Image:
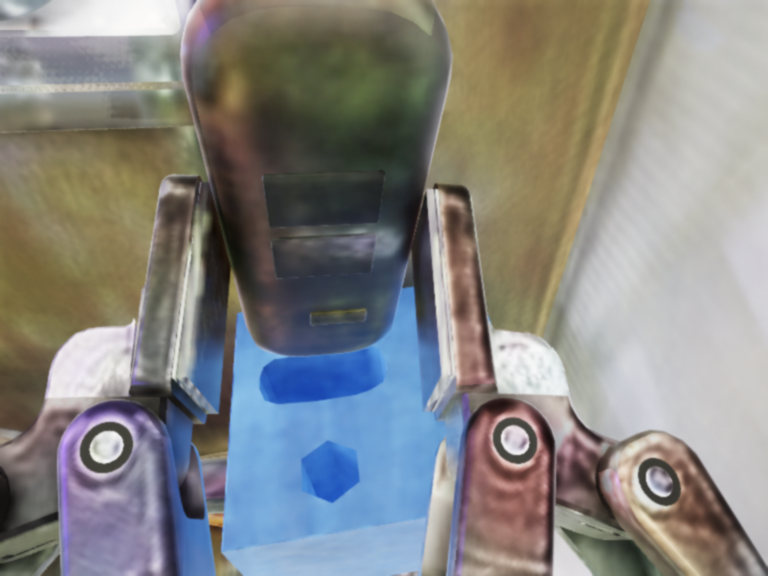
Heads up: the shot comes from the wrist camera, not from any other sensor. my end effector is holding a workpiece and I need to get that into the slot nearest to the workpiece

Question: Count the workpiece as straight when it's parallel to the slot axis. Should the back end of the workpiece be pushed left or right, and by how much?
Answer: Left, 6°

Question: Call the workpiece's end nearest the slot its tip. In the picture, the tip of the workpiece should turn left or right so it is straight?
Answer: right

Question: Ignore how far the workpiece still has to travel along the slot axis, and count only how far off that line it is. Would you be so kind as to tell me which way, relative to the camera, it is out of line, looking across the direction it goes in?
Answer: Toward the camera

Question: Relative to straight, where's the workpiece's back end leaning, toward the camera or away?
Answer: It's leaning toward the camera.

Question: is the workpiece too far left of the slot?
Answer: no

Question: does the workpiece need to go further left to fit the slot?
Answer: yes
